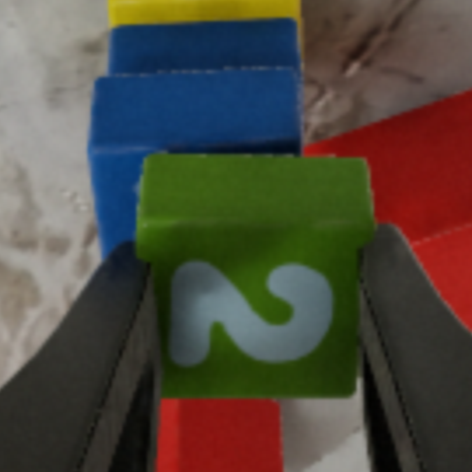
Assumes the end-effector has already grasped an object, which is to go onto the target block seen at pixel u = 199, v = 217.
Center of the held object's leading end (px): [251, 239]
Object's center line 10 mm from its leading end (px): [251, 293]

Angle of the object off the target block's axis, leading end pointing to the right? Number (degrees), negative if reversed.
+1

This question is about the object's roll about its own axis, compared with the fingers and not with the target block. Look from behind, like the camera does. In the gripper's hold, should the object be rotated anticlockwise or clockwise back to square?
It should be rotated anticlockwise by 6 degrees.

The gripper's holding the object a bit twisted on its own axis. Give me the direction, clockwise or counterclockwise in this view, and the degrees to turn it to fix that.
Counterclockwise, 6°
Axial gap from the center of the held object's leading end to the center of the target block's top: 5 mm

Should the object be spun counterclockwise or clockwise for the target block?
Counterclockwise

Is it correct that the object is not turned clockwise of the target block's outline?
No

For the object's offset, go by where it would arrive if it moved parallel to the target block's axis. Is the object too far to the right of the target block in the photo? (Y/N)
Y

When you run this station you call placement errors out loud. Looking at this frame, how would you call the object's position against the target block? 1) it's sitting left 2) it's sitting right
2
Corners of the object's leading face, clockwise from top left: [143, 148], [368, 153], [350, 324], [139, 323]

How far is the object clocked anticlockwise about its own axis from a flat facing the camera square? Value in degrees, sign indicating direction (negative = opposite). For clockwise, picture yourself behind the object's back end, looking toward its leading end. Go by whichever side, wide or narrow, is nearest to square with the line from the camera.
-3
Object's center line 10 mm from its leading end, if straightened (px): [253, 303]

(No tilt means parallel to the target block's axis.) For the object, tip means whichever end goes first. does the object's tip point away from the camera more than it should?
yes
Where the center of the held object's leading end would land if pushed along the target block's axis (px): [250, 211]
